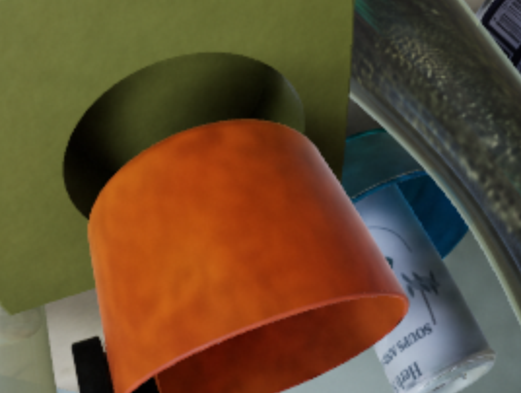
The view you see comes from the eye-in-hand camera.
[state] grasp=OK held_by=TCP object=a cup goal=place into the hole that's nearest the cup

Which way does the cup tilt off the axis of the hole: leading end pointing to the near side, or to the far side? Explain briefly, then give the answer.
Leading end at [203, 196]
50 mm back along its center line: [268, 366]
If it were straight, that would be at [267, 359]
The difference has a component of 8.1 px to the far side
At about 1.44 px/mm, that's 8.1 / 1.44 = 5.6 mm
Its back end leans asin(5.6 / 50) = 6° that way, so its leading end points to the near side
=> near side

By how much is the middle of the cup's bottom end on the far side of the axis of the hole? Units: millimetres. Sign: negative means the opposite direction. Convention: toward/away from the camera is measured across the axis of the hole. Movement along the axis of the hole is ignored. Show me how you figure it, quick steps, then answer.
Leading end at [203, 196], hole at [189, 158]
Gap along the axis ≈ 11.5 mm
Pushed straight in, it lands at [191, 166]
Its miss has a component of 8.4 px to the far side
Scale that way ≈ 2.37 px/mm
Offset = 8.4 / 2.37 = 3.5 mm
=> 3.5
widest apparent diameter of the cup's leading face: 226 px
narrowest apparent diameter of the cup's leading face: 124 px
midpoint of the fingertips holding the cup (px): [113, 352]
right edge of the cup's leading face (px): [307, 155]
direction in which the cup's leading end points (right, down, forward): [-0.27, -0.84, 0.47]
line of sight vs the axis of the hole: 47°
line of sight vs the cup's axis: 58°
